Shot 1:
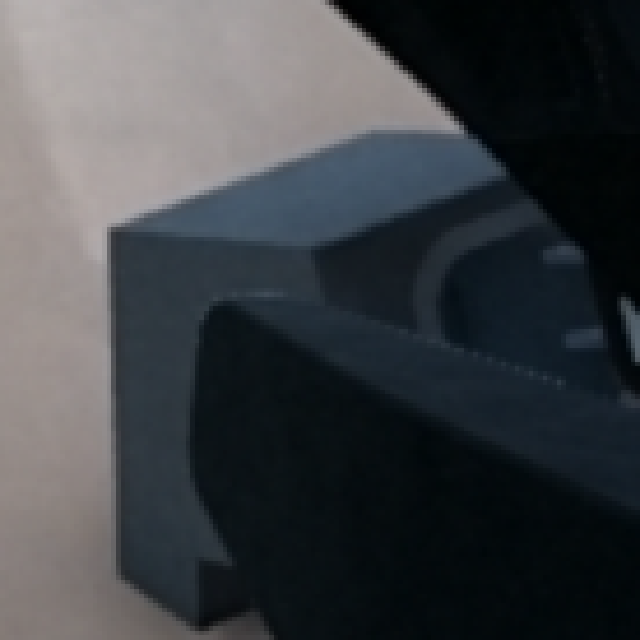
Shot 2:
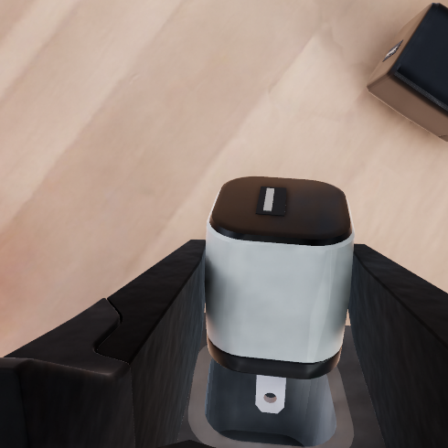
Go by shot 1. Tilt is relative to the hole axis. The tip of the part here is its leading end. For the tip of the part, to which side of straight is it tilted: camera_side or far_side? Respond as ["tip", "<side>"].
["tip", "camera_side"]
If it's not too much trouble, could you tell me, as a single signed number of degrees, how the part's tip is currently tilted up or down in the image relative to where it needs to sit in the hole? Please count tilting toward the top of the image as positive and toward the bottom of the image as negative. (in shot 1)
-5°
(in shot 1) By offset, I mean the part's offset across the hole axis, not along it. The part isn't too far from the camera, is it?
No, it isn't.
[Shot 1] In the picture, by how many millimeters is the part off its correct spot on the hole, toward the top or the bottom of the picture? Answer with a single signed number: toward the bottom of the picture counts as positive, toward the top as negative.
-7 mm
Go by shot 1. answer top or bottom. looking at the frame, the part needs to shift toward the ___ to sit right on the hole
bottom
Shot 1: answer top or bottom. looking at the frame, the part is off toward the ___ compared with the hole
top
